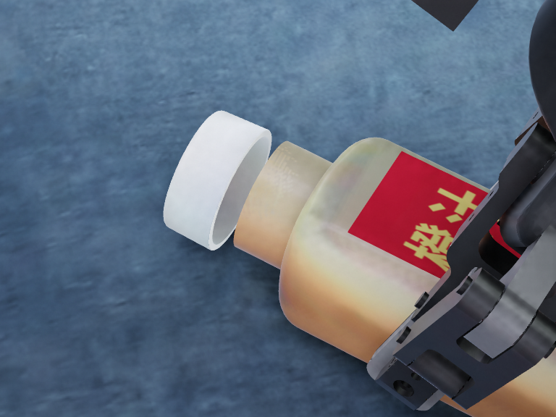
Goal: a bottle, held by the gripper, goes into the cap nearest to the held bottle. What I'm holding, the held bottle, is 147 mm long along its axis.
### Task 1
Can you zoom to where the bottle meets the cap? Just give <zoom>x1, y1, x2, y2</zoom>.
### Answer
<zoom>140, 30, 480, 370</zoom>
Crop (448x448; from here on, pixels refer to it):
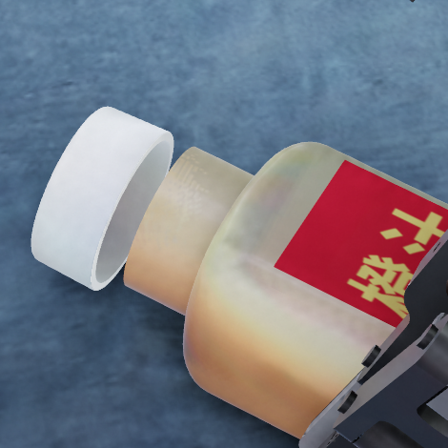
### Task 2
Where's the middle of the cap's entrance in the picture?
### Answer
(133, 211)
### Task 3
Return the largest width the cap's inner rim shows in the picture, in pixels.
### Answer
158 px
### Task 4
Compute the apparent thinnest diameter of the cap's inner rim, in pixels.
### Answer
34 px
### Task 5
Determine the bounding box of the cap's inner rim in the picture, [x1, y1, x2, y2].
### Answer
[95, 140, 170, 283]
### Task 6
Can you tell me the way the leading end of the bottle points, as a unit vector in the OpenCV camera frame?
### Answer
[-0.88, -0.44, 0.19]
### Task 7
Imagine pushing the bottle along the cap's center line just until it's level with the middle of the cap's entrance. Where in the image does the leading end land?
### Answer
(137, 205)
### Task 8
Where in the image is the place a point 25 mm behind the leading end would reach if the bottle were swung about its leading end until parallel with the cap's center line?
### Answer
(260, 263)
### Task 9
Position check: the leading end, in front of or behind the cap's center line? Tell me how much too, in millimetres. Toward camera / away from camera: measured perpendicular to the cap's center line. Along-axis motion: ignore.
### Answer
Behind, 1.1 mm
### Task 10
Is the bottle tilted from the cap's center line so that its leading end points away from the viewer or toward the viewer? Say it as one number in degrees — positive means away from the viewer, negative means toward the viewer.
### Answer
0
